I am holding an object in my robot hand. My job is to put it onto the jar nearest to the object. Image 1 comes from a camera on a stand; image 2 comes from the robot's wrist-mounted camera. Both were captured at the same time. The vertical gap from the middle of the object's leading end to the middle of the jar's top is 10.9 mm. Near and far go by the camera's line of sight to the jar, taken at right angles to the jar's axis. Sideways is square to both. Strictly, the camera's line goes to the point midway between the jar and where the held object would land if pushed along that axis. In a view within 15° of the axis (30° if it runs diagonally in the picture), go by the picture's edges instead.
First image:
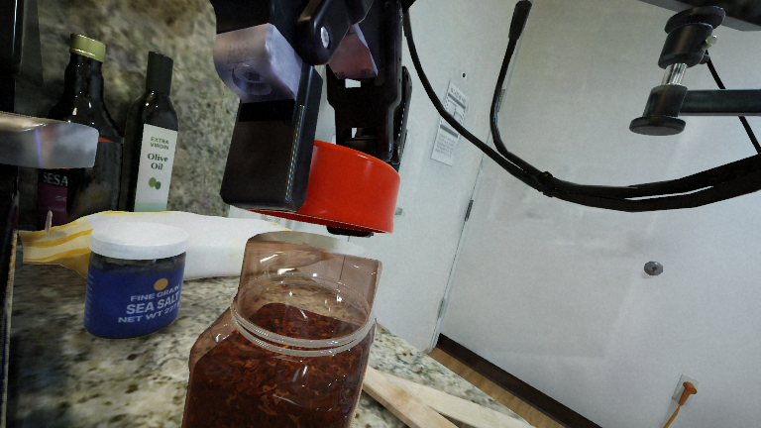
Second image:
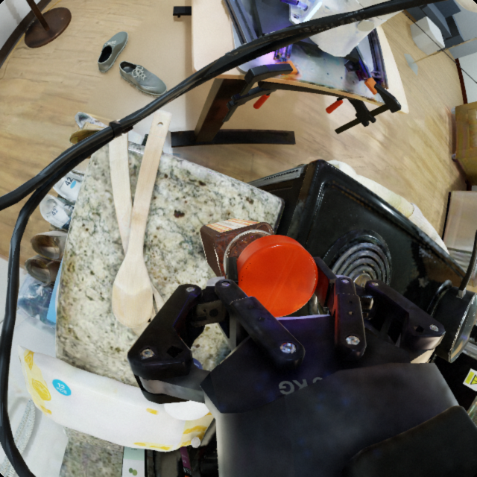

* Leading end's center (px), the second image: [273, 271]
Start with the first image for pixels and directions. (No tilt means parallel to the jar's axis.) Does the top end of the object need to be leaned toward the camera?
Yes
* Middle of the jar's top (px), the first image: [318, 250]
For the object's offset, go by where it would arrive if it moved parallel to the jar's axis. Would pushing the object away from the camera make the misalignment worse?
No
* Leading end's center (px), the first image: [316, 222]
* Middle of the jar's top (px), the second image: [263, 266]
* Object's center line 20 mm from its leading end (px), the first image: [327, 170]
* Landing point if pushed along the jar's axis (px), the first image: [311, 251]
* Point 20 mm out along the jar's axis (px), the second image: [274, 273]
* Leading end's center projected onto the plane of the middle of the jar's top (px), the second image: [267, 267]
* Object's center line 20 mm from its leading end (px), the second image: [278, 282]
